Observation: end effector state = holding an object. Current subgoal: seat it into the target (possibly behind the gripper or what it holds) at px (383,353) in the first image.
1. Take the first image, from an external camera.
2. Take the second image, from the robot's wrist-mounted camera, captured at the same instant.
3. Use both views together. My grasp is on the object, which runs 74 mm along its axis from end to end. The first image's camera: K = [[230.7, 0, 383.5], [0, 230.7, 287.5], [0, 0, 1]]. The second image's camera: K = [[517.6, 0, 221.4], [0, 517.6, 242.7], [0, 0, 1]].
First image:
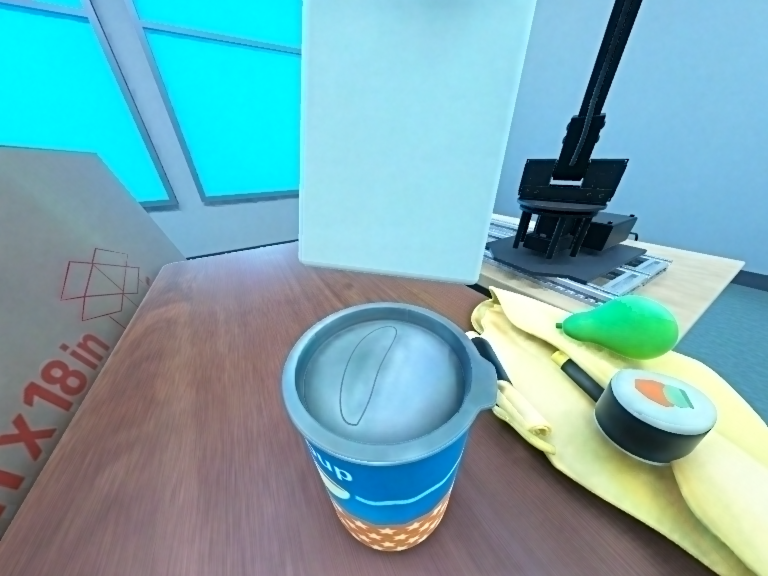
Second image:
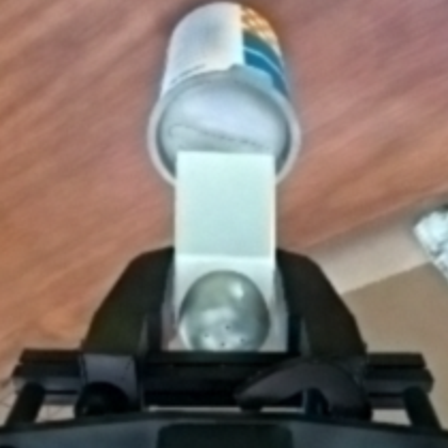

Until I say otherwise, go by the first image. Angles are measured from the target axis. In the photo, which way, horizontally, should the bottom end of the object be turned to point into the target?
Right

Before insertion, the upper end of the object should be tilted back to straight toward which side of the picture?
Left

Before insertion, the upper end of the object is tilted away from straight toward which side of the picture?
Right

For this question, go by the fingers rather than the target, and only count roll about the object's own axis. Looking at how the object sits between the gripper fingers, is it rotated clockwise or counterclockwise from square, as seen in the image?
Clockwise

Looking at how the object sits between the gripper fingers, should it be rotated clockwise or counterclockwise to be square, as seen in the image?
Counterclockwise

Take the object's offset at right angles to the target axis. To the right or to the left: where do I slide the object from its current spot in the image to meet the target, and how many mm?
To the left, 3.0 mm

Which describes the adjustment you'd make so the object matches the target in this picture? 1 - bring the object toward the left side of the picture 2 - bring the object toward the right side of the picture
1
